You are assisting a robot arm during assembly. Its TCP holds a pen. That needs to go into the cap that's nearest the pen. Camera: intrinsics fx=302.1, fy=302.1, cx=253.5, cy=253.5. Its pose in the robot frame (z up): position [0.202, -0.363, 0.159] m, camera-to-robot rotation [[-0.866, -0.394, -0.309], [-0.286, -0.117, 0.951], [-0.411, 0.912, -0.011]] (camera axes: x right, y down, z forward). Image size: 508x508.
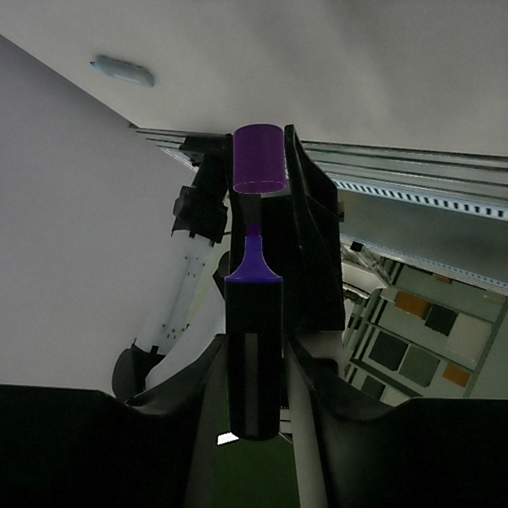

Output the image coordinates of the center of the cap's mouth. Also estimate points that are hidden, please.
(259,187)

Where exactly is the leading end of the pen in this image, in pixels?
(253,222)

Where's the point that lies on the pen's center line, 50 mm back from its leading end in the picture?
(254,327)

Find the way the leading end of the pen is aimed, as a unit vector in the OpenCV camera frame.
[0.00, -1.00, -0.01]

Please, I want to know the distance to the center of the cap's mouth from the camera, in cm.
15.7 cm

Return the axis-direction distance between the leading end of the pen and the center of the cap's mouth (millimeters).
20 mm

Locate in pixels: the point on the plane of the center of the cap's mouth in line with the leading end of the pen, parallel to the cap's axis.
(253,182)

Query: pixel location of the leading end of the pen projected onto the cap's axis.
(260,225)

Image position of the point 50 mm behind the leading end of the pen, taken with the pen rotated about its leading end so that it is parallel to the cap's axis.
(255,330)

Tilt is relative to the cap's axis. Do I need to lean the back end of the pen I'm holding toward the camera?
Yes.

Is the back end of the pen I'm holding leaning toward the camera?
No.

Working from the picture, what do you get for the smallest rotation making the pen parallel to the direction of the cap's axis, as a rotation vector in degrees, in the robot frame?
[9, 2, 4]

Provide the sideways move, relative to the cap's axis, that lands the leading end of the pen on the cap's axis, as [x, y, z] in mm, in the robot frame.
[-5.4, 5.4, -0.5]

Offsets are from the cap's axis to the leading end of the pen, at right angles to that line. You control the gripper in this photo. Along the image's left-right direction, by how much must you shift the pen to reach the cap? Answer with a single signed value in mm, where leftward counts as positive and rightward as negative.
-3 mm

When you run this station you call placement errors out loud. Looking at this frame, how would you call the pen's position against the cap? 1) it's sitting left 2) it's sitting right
1

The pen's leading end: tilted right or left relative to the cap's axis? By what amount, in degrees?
Right, 1 deg

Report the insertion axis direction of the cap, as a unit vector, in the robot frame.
[0.35, 0.27, -0.90]

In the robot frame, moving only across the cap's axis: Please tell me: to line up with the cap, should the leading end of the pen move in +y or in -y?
+y

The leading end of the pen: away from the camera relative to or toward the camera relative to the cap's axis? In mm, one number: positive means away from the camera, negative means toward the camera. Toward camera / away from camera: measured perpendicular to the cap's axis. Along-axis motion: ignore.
-7

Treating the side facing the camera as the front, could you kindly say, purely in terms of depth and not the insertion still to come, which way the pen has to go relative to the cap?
Toward the back
